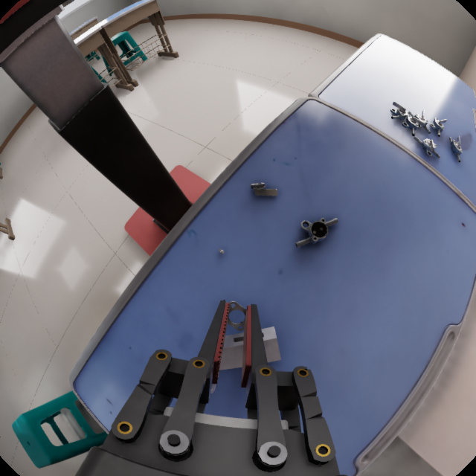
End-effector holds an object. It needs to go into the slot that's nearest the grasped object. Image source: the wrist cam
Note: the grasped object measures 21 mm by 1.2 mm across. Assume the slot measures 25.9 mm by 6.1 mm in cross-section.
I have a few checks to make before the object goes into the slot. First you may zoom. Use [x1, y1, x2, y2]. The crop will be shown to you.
[190, 280, 290, 380]
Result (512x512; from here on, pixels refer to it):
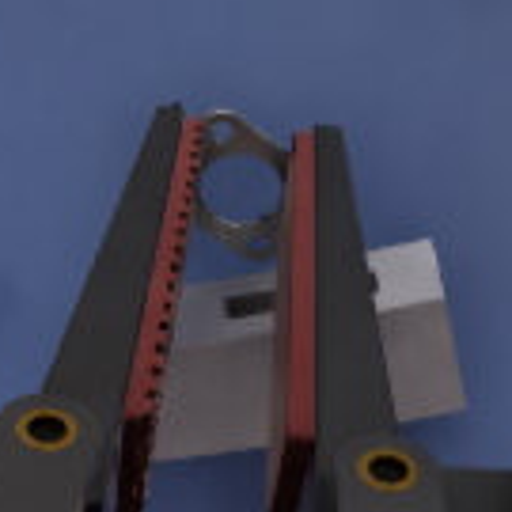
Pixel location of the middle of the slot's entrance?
[299, 295]
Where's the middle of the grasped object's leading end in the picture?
[264, 260]
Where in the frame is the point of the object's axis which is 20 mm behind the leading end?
[233, 164]
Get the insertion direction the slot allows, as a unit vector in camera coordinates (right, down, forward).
[0.23, 0.95, 0.19]
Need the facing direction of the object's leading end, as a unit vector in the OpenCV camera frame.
[0.26, 0.95, 0.18]
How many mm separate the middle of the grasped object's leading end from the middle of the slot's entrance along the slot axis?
1.9 mm
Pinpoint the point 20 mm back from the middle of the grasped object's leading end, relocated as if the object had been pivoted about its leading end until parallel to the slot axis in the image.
[236, 164]
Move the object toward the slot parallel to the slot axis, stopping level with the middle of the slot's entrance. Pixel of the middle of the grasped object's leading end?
[266, 269]
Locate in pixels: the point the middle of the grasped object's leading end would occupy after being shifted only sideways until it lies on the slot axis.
[297, 287]
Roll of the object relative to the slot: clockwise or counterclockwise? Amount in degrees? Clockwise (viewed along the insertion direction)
2 degrees clockwise
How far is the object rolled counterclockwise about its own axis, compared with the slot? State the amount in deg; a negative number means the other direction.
-2
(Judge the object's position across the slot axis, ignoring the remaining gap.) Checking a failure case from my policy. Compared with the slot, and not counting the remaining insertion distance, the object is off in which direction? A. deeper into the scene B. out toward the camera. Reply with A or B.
A
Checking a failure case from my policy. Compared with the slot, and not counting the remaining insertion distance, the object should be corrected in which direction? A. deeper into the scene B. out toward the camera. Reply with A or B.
B
